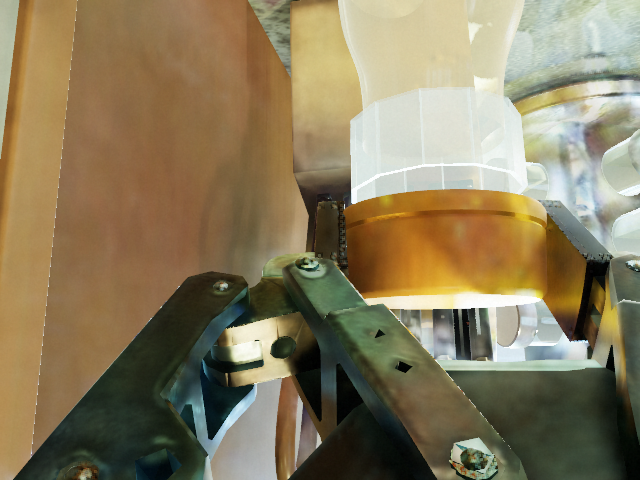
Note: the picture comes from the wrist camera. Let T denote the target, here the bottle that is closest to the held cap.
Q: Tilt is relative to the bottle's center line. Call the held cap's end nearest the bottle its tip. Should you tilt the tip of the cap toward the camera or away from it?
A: away
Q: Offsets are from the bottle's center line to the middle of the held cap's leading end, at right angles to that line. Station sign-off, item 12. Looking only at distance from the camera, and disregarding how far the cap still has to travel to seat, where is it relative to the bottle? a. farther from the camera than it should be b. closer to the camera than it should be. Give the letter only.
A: b
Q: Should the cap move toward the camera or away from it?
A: away
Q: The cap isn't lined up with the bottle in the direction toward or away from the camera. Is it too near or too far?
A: Too near
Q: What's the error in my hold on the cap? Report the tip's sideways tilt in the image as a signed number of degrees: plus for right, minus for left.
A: 2°
